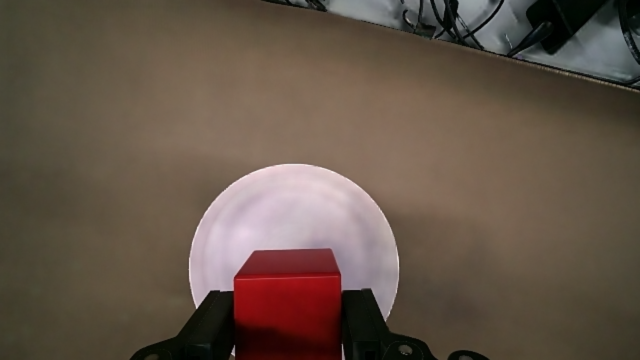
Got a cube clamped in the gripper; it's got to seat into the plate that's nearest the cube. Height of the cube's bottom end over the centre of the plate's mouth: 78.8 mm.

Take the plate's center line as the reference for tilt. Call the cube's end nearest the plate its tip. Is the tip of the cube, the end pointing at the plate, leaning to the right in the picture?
No
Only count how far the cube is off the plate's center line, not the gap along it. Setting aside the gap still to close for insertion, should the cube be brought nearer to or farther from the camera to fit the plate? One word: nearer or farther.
farther
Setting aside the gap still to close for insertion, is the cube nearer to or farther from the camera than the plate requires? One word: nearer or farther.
nearer
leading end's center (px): [293, 288]
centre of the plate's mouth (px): [293, 267]
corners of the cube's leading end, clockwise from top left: [253, 249], [331, 247], [332, 327], [254, 330]
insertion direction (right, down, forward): [0.00, 0.01, 1.00]
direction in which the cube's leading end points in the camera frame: [-0.05, 0.00, 1.00]
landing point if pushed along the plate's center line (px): [301, 256]
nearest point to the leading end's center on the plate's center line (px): [281, 304]
